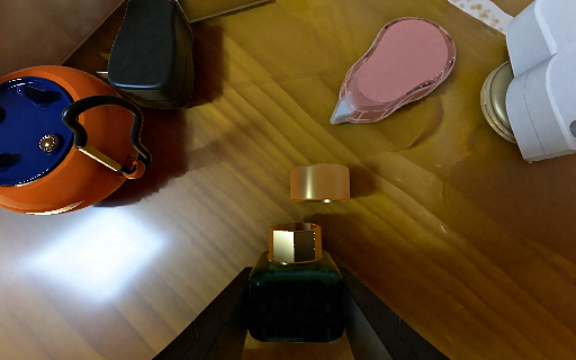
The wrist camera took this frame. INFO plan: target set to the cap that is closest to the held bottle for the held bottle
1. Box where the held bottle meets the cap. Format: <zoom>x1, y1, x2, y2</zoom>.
<zoom>200, 160, 400, 360</zoom>
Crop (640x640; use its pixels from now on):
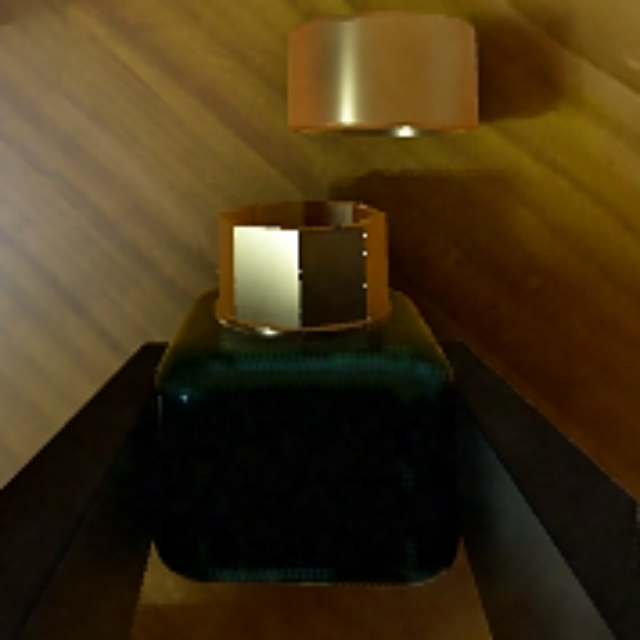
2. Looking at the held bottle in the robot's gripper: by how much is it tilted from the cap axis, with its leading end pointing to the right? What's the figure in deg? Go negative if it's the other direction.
-0.8
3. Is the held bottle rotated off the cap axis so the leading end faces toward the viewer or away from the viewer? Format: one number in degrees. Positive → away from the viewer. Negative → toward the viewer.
-4.1
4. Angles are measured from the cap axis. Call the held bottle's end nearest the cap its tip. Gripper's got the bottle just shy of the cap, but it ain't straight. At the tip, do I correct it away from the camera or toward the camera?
Away
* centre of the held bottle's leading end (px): x=301, y=211
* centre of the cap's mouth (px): x=380, y=132
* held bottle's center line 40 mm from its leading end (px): x=304, y=485
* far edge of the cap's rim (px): x=376, y=135
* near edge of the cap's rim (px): x=386, y=127
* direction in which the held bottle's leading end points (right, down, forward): [-0.01, -1.00, 0.08]
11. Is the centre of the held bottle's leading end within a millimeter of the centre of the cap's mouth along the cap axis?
no
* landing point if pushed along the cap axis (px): x=301, y=129
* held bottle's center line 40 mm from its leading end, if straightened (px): x=298, y=496
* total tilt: 4.2°
